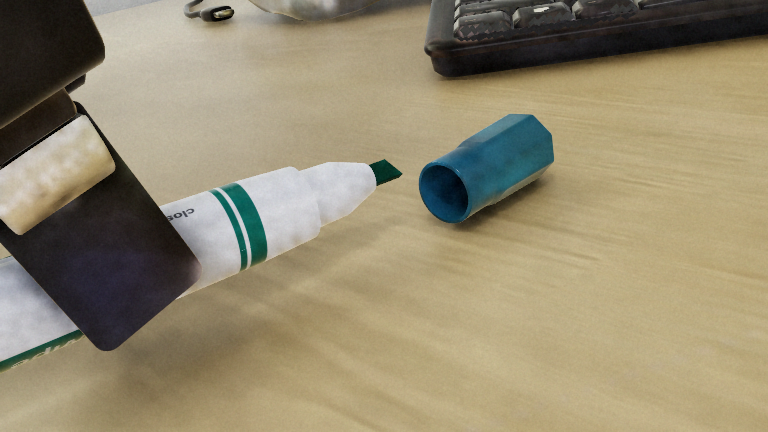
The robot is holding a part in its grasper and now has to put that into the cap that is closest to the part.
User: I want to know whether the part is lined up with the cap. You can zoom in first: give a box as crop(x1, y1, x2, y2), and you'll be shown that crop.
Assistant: crop(300, 50, 520, 270)
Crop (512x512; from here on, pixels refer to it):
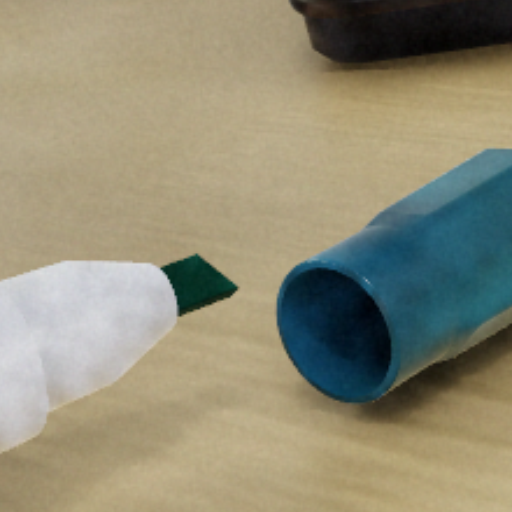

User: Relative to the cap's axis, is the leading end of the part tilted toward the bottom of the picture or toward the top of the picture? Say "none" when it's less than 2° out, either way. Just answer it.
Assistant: Down

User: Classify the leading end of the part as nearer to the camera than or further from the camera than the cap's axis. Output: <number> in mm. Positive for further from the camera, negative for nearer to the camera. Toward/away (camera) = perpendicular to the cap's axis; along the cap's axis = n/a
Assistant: 6.5

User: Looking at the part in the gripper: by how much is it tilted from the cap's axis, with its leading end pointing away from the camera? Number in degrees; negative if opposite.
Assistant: -12
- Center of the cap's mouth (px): [334, 333]
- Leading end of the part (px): [228, 280]
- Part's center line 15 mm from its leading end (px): [96, 330]
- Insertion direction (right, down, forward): [0.66, -0.38, 0.65]
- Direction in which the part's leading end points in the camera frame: [0.81, -0.33, 0.47]
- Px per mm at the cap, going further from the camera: 7.6
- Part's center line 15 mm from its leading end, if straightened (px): [120, 336]
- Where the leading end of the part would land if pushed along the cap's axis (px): [245, 271]
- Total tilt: 14°
